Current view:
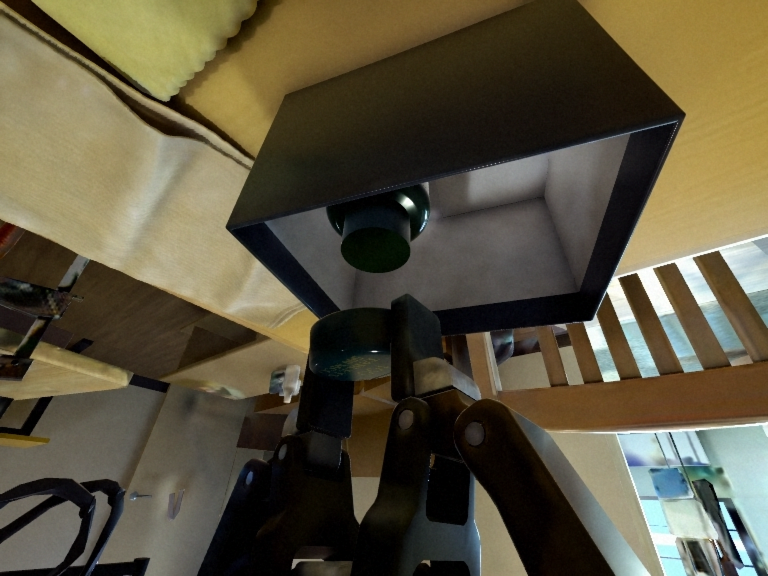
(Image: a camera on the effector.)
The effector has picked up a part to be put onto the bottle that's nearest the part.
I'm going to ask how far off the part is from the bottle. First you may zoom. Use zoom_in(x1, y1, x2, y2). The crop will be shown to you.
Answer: zoom_in(210, 180, 460, 430)
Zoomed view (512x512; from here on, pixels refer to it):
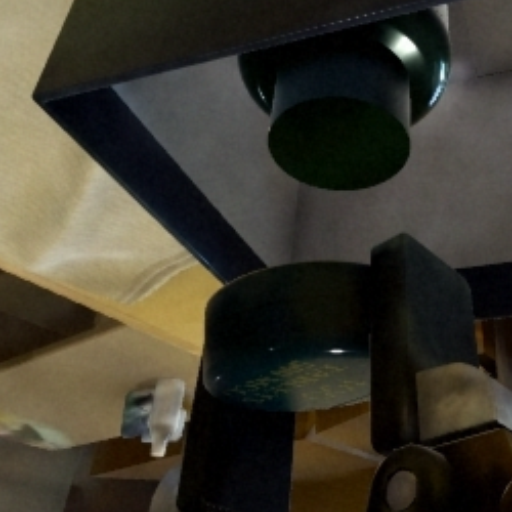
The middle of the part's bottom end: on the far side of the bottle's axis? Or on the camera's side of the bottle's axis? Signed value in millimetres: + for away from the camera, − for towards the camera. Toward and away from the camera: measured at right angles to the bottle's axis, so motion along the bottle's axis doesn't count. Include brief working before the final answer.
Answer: Leading end at (310, 304), bottle at (338, 148)
Gap along the axis ≈ 35.1 mm
Pushed straight on, it lands at (322, 162)
Its miss has a component of 15.8 px away from the camera
Scale that way ≈ 2.93 px/mm
Offset = 15.8 / 2.93 = 5.4 mm
=> +5.4
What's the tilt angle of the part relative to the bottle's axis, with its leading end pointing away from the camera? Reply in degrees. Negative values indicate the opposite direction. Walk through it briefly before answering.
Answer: If it were straight, the part would be seen about 64° from end-on
It's seen about 68° from end-on
Its rear end leans 68 - 64 = 4° away from the camera, so its leading end points towards the camera
=> -4
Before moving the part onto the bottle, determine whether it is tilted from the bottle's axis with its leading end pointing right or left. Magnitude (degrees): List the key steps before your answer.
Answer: Leading end at (310, 304)
10 mm back along its center line: (314, 355)
If it were straight, that would be at (305, 354)
The difference has a component of 8.1 px right
At about 5.46 px/mm, that's 8.1 / 5.46 = 1.5 mm
Its rear end leans asin(1.5 / 10) = 9° that way, so its leading end points left
=> Left, 9 deg
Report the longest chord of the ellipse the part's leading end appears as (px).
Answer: 208 px
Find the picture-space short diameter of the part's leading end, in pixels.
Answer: 80 px
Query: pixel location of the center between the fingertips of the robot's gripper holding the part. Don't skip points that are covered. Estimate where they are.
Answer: (329, 300)
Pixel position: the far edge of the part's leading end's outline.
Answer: (307, 340)
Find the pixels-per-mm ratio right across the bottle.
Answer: 4.6
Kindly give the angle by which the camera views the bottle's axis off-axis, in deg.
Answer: 50 deg
